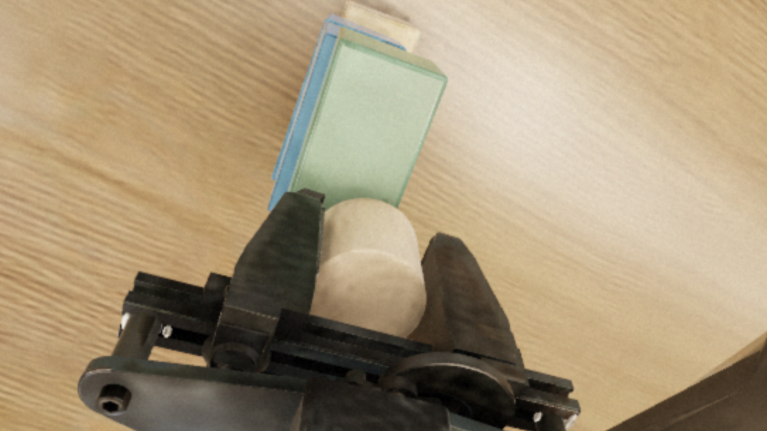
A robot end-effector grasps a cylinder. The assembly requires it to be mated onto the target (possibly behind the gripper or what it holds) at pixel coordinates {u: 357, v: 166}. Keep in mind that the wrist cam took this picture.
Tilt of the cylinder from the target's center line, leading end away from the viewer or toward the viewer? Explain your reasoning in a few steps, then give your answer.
If it were straight, the cylinder would be seen about 24° from end-on
It's seen about 27° from end-on
Its tail end leans 27 - 24 = 3° away from the viewer, so its leading end points toward the viewer
Answer: Toward

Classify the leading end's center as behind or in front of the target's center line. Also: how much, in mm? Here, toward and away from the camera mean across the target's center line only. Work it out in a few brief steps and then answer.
Leading end at (363, 245), target at (357, 166)
Gap along the axis ≈ 1.8 mm
Pushed straight on, it lands at (363, 243)
Its miss has a component of 76.9 px away from the viewer
Scale that way ≈ 3.37 px/mm
Offset = 76.9 / 3.37 = 22.8 mm
Answer: Behind, 22.8 mm
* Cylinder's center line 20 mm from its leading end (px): (364, 281)
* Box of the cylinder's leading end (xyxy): [309, 197, 416, 290]
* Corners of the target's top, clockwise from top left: (339, 36), (450, 78), (372, 277), (271, 247)
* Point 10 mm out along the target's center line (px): (358, 178)
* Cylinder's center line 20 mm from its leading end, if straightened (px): (365, 277)
